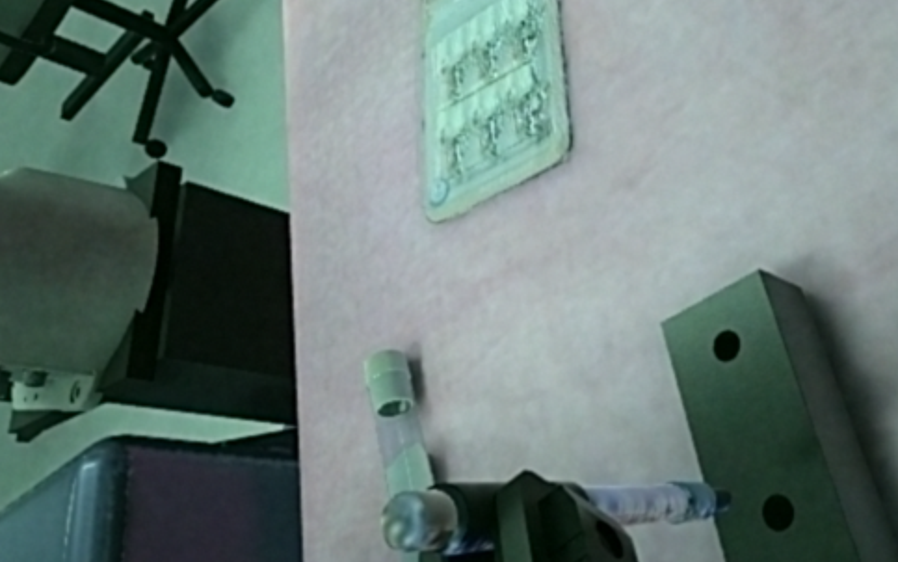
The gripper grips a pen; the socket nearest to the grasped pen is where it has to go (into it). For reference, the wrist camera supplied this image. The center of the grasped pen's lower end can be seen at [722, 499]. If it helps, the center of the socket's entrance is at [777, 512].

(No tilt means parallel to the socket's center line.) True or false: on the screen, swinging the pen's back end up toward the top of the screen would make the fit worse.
False
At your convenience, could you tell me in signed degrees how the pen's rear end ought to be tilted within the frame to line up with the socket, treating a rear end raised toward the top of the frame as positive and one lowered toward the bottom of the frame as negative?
+3°
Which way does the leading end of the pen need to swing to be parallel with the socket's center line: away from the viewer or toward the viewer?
toward
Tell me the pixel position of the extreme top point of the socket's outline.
[778, 493]
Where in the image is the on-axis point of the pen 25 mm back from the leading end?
[690, 501]
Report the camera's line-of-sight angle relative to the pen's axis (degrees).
19
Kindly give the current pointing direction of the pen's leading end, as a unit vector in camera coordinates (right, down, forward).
[0.44, 0.25, 0.86]
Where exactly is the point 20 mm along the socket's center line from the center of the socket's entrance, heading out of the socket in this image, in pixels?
[743, 509]
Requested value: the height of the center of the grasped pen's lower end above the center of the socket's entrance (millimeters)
29.8
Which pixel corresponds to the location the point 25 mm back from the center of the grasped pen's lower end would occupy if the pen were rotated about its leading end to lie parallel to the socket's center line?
[670, 494]
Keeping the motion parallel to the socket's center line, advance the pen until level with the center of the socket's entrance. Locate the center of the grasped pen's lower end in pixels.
[776, 504]
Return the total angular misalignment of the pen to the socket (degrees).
14
